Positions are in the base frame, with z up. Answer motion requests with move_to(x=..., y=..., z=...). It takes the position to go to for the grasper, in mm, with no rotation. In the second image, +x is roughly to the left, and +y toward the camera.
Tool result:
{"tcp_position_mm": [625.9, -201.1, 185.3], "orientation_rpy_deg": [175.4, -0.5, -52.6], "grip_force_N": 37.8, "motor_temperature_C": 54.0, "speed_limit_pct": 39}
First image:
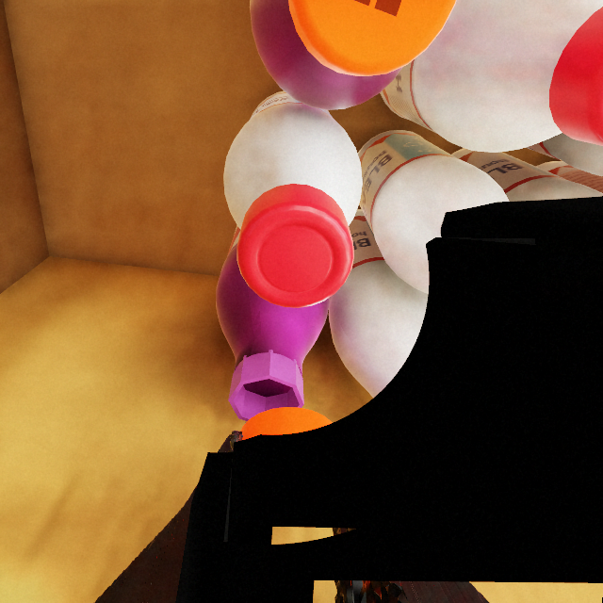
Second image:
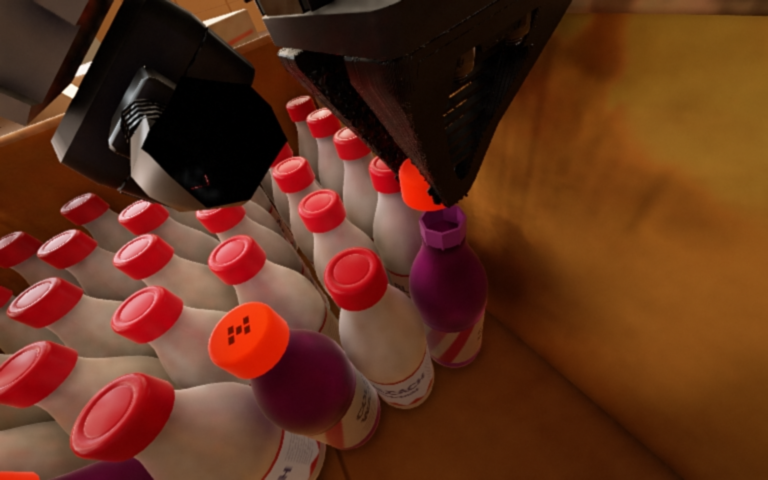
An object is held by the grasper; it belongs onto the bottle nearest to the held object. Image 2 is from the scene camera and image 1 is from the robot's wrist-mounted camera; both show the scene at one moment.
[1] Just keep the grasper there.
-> move_to(x=625.9, y=-201.1, z=185.3)
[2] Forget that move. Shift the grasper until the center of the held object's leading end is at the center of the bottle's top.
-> move_to(x=622.1, y=-194.5, z=171.9)
